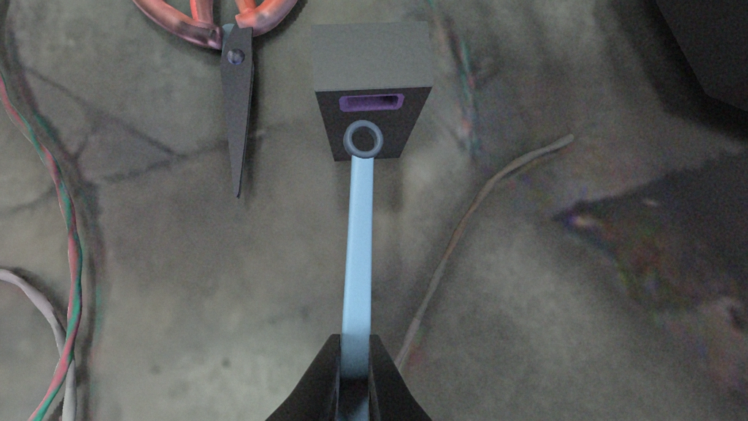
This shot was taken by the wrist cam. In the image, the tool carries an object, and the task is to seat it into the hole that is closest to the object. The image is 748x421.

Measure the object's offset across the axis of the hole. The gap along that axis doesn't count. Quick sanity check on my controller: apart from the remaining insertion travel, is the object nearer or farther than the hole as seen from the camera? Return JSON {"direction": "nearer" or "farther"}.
{"direction": "farther"}
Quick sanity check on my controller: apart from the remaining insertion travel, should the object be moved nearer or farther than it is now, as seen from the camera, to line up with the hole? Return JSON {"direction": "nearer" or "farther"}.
{"direction": "nearer"}
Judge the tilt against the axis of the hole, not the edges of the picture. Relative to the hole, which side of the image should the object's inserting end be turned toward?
Left
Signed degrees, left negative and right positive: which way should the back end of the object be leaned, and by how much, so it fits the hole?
+6°
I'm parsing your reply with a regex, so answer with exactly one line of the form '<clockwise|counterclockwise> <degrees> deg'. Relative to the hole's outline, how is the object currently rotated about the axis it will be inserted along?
clockwise 11 deg
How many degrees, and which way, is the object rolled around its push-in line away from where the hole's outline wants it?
11° clockwise.
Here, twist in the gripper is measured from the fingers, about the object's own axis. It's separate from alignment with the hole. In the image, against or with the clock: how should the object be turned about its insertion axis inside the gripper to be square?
against the clock
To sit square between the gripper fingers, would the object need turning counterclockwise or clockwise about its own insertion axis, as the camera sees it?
Counterclockwise
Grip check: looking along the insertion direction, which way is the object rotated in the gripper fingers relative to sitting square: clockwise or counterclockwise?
Clockwise
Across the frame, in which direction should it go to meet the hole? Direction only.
right
